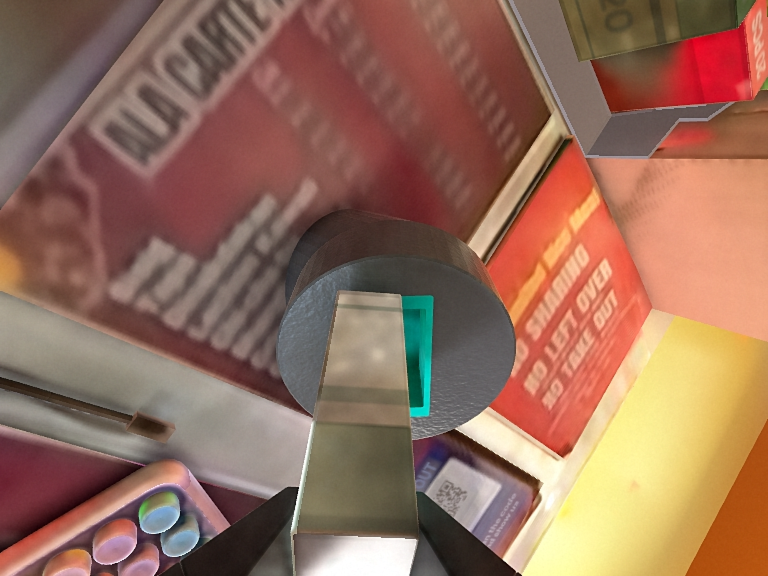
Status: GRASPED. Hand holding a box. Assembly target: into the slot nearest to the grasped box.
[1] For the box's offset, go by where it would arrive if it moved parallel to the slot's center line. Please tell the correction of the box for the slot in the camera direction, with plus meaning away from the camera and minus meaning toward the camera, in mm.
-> +16.0 mm
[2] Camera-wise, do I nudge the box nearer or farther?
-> farther
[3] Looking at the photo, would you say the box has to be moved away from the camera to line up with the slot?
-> Yes
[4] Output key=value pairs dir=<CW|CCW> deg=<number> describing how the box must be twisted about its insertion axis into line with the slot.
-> dir=CCW deg=6.6
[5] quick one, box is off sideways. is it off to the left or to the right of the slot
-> to the left
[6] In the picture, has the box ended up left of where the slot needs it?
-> Yes
